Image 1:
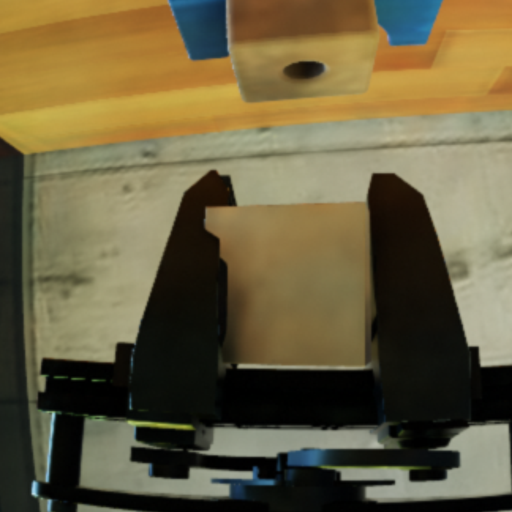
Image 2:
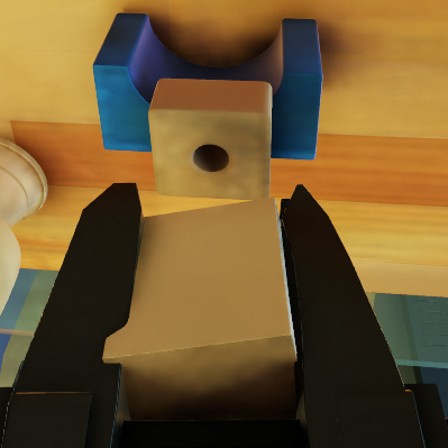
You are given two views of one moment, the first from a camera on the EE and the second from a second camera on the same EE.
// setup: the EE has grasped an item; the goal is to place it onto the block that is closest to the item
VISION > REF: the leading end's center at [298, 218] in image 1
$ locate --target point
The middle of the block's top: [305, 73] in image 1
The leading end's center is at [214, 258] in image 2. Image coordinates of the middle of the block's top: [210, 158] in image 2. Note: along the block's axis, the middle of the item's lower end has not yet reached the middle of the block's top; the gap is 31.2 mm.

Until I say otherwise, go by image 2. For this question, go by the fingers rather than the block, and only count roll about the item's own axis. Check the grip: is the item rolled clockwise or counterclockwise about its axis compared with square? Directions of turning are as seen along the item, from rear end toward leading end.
counterclockwise

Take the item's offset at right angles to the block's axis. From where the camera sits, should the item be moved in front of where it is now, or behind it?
behind

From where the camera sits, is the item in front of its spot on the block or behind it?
in front
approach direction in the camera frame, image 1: [-0.09, -0.97, 0.21]
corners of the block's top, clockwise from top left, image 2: [145, 109], [272, 114], [269, 203], [155, 197]

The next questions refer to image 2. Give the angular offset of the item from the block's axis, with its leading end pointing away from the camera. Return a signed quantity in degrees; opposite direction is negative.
3

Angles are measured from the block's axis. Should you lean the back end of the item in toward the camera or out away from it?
away
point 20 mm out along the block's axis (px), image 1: [313, 161]
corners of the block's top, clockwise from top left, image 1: [226, 47], [382, 35], [368, 95], [242, 106]
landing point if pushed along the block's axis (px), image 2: [226, 154]

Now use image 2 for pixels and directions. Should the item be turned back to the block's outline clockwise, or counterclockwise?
clockwise

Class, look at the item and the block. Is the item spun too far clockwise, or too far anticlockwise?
anticlockwise
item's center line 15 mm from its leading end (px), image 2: [214, 325]
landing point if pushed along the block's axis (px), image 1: [286, 78]

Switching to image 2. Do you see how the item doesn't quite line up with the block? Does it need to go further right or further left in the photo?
It needs to go further left.

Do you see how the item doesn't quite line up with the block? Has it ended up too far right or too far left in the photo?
It's ended up too far right.

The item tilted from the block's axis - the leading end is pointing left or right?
left

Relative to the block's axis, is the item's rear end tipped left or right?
right
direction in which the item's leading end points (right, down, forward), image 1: [0.01, -0.99, 0.17]

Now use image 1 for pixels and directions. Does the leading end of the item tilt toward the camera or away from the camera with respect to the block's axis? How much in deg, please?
2° toward

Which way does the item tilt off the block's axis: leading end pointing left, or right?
right

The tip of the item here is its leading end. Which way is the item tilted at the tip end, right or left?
Right
